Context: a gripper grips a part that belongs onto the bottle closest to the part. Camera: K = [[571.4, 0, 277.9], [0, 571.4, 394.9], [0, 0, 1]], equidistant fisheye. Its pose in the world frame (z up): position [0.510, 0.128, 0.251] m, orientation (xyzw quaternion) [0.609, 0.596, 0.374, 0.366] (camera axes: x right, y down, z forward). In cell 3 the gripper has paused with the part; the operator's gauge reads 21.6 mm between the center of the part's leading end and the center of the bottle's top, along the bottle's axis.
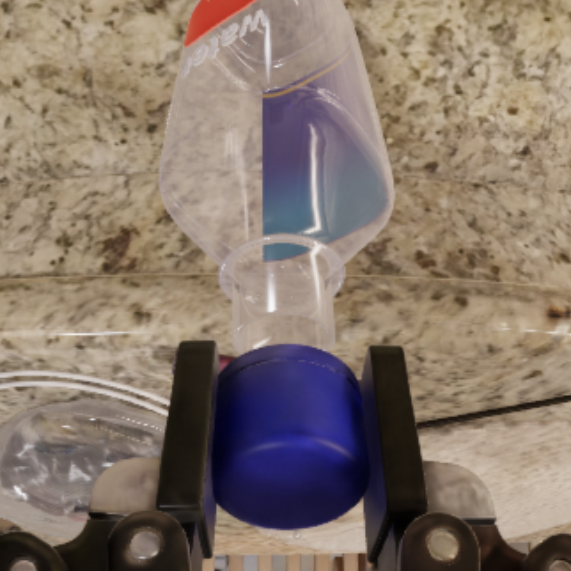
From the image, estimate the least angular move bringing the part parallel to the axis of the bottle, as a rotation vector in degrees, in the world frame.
[0, 17, 0]
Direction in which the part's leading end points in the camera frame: [-0.01, -0.72, 0.70]
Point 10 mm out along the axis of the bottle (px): (284, 376)
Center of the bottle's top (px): (283, 340)
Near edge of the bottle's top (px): (282, 310)
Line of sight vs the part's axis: 46 degrees
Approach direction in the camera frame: [-0.02, -0.89, 0.45]
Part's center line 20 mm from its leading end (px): (288, 478)
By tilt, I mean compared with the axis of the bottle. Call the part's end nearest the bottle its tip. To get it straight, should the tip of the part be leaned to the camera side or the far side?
Lean it 17° to the camera side.
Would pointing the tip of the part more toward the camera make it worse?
No
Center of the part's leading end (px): (286, 399)
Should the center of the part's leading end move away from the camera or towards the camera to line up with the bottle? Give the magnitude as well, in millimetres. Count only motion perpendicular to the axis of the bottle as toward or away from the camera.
Away, 11.5 mm
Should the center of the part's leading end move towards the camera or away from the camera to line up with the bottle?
Away
